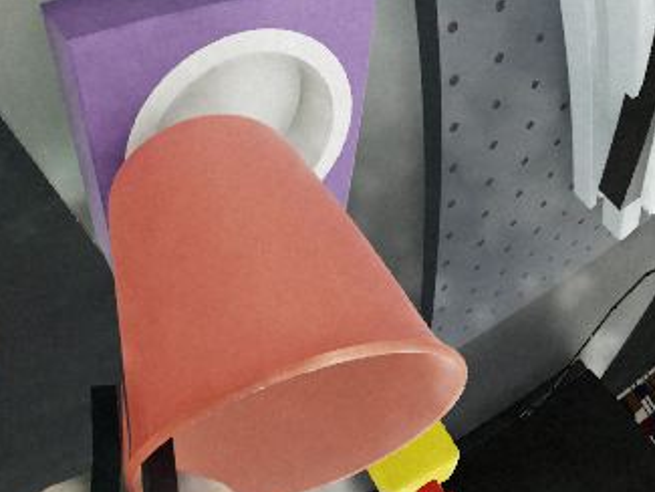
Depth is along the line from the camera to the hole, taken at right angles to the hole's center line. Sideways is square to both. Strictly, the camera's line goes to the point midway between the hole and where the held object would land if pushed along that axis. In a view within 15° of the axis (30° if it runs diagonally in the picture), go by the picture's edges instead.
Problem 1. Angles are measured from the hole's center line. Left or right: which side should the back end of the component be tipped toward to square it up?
Right
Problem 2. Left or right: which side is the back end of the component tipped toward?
Left
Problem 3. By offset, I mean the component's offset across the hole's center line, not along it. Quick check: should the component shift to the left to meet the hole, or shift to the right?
It should shift to the right.
